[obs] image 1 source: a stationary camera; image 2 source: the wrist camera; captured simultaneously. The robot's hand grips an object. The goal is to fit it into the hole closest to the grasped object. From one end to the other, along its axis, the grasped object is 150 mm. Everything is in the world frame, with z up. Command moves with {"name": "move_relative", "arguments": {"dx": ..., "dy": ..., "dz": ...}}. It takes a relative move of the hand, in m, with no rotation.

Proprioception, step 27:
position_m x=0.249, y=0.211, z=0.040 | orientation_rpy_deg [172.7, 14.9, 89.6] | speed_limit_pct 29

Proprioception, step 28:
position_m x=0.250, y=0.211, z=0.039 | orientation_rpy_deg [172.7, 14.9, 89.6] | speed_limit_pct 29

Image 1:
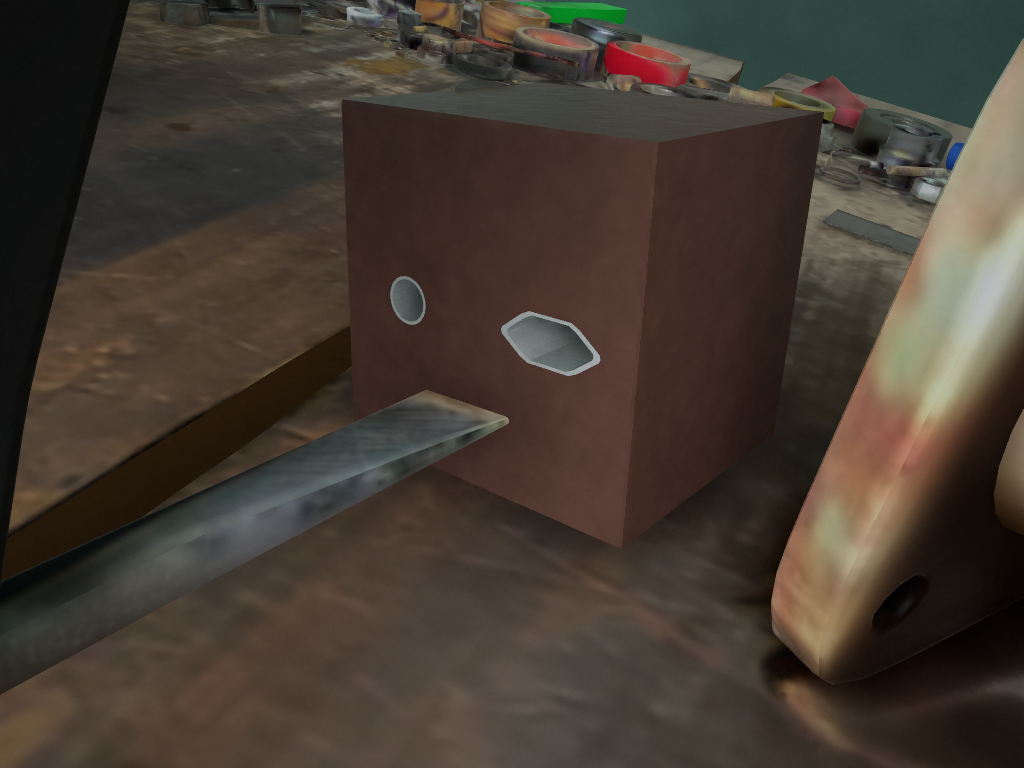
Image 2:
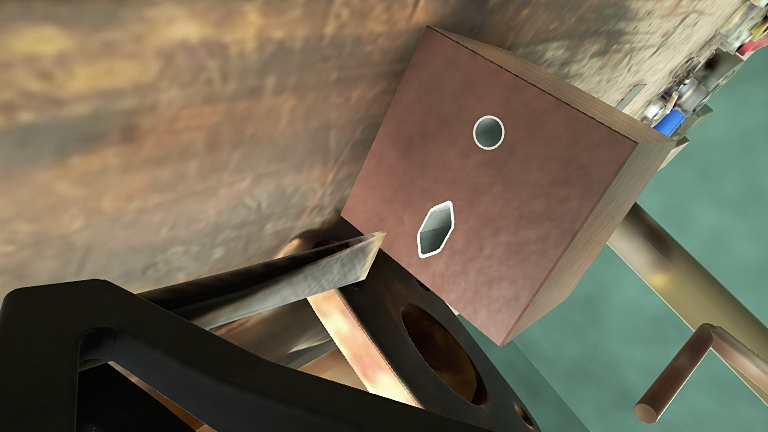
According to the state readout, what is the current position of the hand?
x=0.250, y=0.211, z=0.039
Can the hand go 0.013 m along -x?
{"name": "move_relative", "arguments": {"dx": -0.013, "dy": 0.000, "dz": 0.000}}
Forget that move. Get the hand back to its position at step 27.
{"name": "move_relative", "arguments": {"dx": -0.001, "dy": 0.000, "dz": 0.001}}
